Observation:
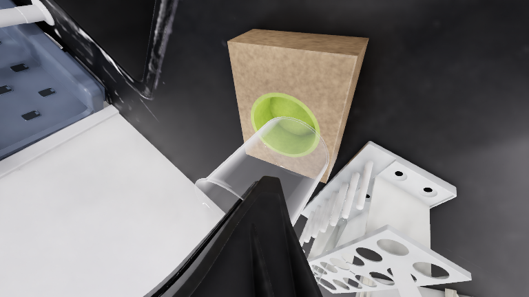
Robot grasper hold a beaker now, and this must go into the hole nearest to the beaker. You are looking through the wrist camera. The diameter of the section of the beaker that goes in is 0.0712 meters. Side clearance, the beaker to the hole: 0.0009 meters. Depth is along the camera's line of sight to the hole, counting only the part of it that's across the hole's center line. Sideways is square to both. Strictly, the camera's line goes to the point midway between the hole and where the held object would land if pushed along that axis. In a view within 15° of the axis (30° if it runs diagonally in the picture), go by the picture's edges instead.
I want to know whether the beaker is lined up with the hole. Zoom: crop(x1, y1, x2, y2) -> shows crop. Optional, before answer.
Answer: crop(220, 70, 400, 250)
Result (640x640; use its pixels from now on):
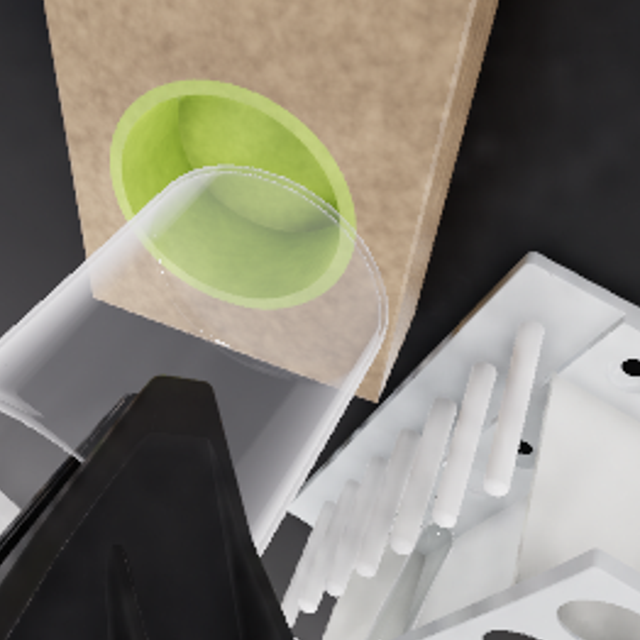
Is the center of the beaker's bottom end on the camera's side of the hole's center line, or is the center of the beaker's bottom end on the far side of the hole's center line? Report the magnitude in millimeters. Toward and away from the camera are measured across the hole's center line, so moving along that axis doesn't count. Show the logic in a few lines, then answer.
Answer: Leading end at (262, 276), hole at (223, 205)
Gap along the axis ≈ 23.5 mm
Pushed straight in, it lands at (295, 227)
Its miss has a component of 23.6 px towards the camera
Scale that way ≈ 2.47 px/mm
Offset = 23.6 / 2.47 = 9.6 mm
=> camera's side, 9.6 mm
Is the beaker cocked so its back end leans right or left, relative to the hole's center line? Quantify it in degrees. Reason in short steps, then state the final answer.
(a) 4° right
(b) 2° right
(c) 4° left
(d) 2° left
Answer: Leading end at (262, 276)
30 mm back along its center line: (206, 346)
If it were straight, that would be at (214, 351)
The difference has a component of 8.7 px left
At about 4.07 px/mm, that's 8.7 / 4.07 = 2.1 mm
Its back end leans asin(2.1 / 30) = 4° that way, so its leading end points right
=> c
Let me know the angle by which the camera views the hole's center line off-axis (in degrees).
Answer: 44°
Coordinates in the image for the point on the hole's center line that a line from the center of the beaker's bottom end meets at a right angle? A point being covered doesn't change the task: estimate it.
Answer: (187, 251)
